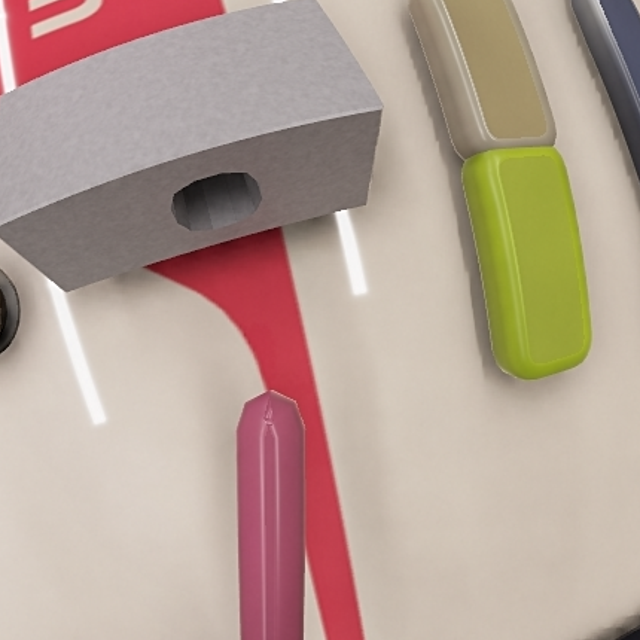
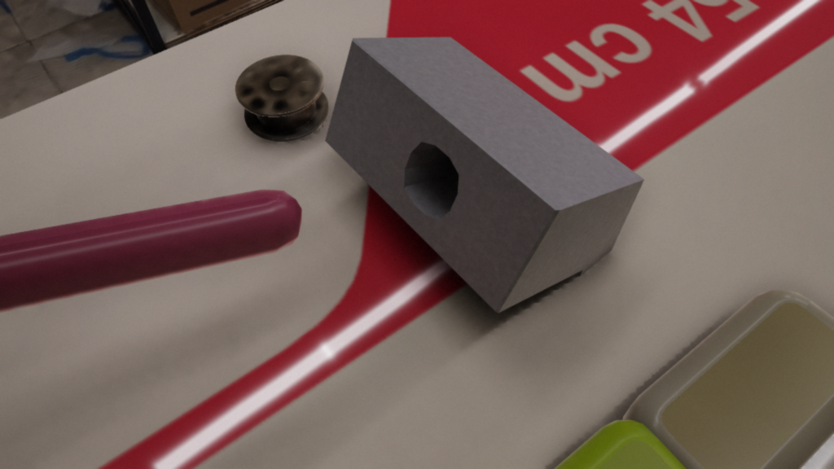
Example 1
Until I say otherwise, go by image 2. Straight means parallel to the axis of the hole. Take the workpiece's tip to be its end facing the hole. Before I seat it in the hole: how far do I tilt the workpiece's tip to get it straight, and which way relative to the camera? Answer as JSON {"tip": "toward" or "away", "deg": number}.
{"tip": "away", "deg": 19}
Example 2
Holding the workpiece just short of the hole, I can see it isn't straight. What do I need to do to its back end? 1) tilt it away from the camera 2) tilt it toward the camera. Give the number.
2
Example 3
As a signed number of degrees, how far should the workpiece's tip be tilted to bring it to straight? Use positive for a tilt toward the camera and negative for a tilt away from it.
-19°
